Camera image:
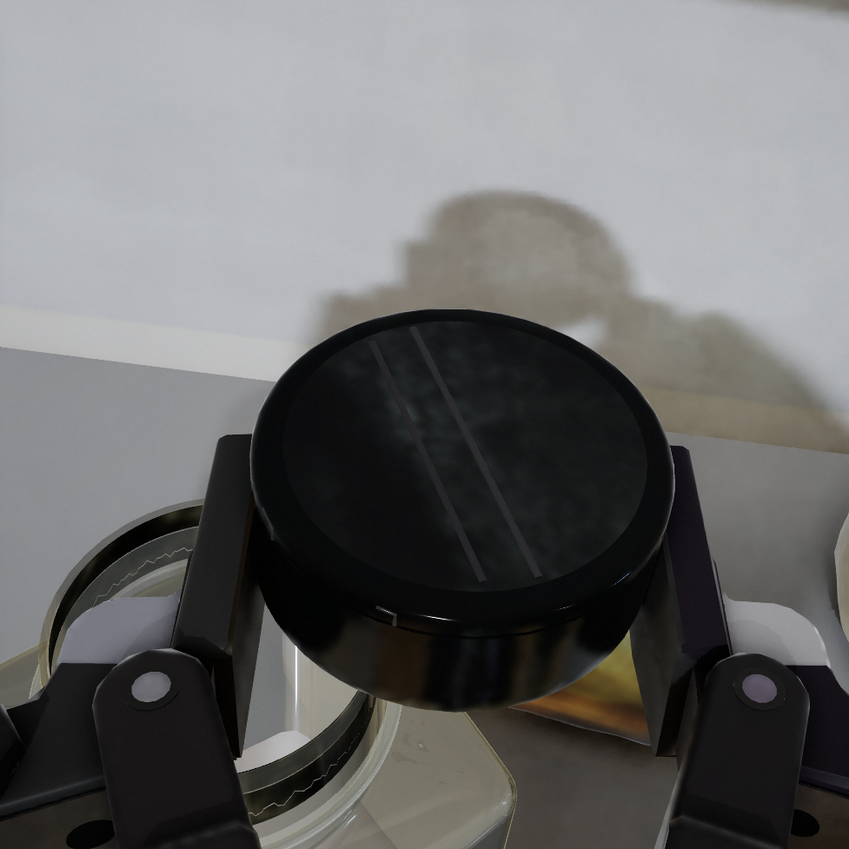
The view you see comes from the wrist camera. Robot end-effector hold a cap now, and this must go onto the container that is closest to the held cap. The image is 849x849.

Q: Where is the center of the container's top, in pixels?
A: [217, 627]

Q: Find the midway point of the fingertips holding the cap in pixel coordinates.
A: [455, 471]

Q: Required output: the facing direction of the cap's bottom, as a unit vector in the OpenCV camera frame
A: [-0.15, 0.75, 0.64]

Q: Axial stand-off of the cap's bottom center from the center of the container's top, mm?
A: 21.0 mm

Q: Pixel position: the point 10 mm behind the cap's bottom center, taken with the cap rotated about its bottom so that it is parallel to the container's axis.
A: [461, 491]

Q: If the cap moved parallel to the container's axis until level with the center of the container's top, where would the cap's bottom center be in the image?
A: [442, 622]

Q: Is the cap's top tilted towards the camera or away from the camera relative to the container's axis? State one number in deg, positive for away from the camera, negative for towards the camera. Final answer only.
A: 1

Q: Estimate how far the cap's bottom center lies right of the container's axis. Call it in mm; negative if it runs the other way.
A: 32.7

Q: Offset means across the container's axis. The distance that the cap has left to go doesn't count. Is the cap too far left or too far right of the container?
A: right

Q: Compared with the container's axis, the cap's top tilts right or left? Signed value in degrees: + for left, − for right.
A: 0

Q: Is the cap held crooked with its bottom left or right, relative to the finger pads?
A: Left

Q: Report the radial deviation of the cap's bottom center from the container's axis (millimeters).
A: 32.7
